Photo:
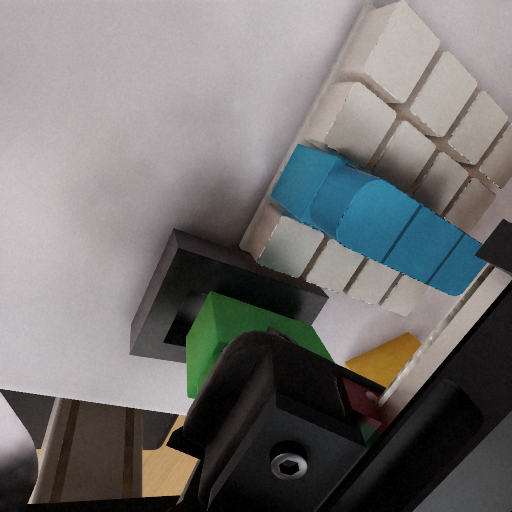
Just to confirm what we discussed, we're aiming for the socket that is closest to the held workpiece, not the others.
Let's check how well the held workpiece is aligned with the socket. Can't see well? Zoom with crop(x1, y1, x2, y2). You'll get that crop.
crop(90, 150, 350, 410)
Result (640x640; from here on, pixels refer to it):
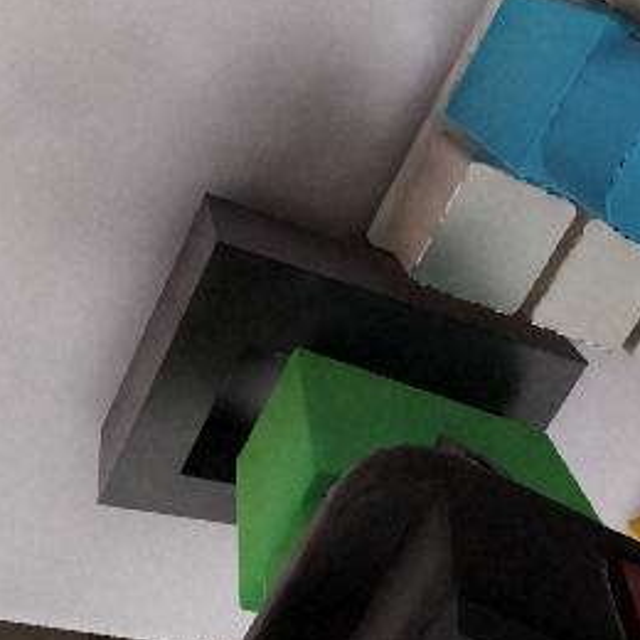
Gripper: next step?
Swing the held workpiece's tail end 4° right and 5° farther from the camera, pivoting on its leading end. Shift the held workpiece 8.7 mm left. Then push it straight in.
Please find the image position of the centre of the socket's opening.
[352, 441]
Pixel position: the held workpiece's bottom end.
[398, 447]
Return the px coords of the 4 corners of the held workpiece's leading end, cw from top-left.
[295, 345], [548, 432], [483, 532], [234, 463]
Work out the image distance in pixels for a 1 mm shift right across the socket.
4.6
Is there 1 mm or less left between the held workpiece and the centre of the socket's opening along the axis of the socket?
No
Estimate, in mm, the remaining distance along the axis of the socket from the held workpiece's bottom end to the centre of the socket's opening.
7.5 mm
